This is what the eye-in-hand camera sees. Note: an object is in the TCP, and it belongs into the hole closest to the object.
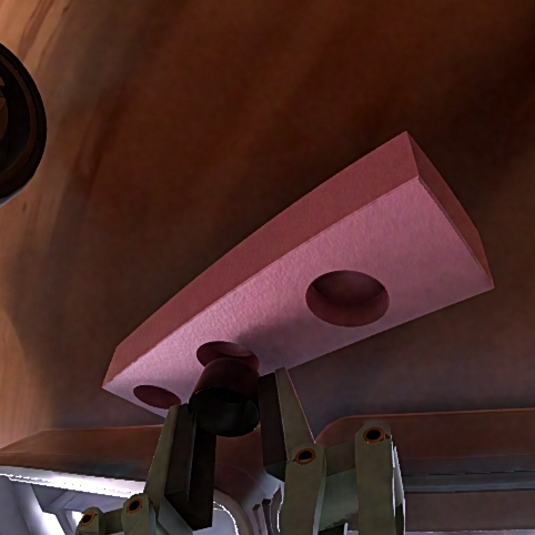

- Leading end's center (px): (232, 379)
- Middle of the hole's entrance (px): (227, 360)
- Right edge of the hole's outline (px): (259, 367)
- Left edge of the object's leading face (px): (202, 371)
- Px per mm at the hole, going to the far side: 1.2
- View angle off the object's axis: 44.5°
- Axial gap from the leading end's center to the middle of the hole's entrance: 11 mm

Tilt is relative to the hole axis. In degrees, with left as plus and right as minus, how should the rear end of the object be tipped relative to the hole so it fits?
-1.9°

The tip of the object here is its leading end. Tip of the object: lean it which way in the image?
Left

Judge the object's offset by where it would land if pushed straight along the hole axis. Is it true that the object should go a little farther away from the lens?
Yes

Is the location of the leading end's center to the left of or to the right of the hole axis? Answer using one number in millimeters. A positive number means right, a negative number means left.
+4

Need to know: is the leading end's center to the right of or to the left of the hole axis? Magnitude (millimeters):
Right, 4 mm

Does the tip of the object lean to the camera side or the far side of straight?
It leans to the far side, by 16.3°.

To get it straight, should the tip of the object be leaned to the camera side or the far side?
Lean it 16.3° to the camera side.
